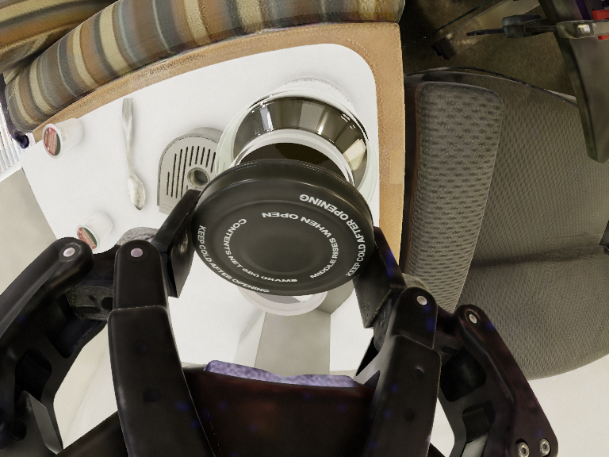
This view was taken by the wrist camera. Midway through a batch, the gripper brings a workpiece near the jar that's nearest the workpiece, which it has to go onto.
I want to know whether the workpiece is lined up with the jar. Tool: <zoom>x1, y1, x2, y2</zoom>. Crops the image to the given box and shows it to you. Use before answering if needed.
<zoom>160, 30, 460, 330</zoom>
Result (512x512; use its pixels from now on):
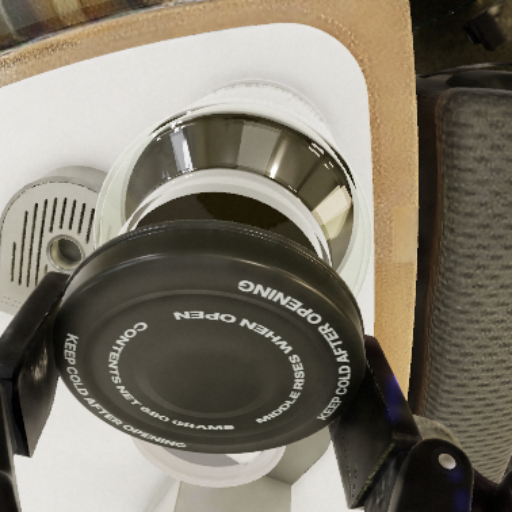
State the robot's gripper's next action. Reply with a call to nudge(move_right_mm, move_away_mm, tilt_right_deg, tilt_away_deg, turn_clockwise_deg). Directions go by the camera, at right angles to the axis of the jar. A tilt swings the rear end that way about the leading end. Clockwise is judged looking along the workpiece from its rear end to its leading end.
nudge(-0.8, -0.3, -5, -13, 0)
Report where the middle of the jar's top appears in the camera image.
[217, 296]
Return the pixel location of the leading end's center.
[208, 346]
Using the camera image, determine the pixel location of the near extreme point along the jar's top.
[245, 186]
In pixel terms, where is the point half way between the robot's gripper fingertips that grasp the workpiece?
[209, 322]
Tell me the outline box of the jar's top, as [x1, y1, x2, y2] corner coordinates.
[107, 184, 334, 385]
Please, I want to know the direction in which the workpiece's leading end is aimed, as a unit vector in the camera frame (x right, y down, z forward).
[0.03, -0.75, 0.66]
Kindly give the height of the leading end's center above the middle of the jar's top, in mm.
21.5 mm
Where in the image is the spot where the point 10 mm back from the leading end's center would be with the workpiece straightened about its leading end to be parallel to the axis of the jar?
[202, 375]
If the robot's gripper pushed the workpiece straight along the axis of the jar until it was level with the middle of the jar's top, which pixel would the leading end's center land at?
[220, 298]
